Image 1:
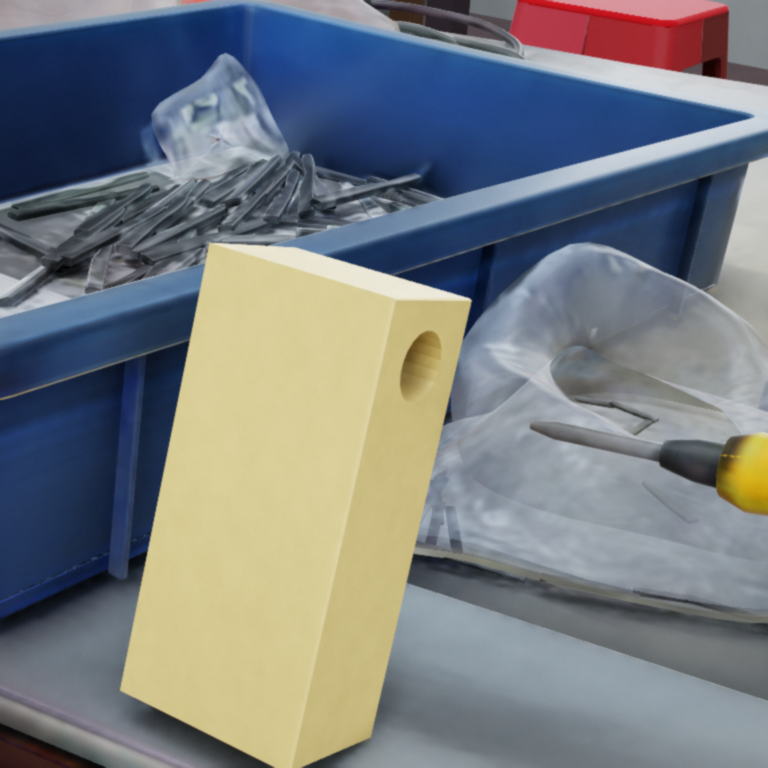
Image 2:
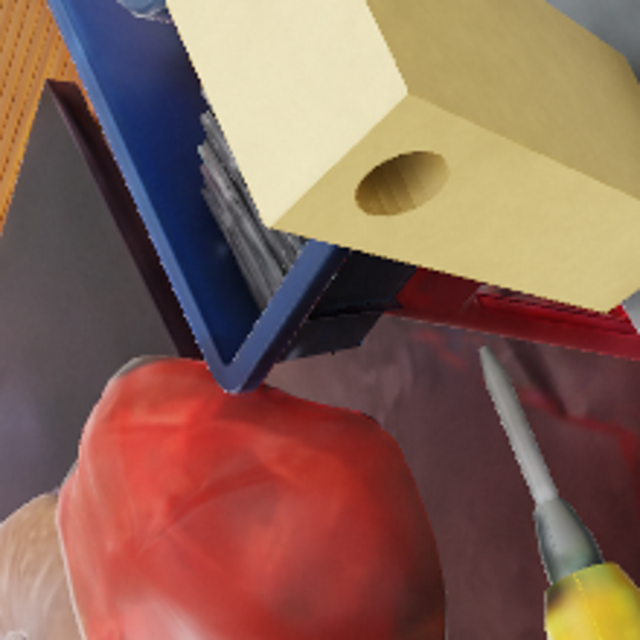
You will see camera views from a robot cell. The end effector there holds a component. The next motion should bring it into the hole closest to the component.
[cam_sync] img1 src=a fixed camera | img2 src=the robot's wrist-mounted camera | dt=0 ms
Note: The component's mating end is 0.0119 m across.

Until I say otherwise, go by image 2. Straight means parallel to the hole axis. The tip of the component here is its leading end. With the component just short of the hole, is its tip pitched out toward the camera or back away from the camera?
Back away from the camera
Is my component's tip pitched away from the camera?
Yes.
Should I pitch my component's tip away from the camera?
No.
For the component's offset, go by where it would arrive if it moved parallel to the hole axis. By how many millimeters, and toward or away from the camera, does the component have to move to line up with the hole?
4 mm toward the camera.
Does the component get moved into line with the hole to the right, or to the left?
left
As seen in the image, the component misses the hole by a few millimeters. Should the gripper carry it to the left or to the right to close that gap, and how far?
To the left, 1 mm
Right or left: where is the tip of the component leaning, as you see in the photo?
right
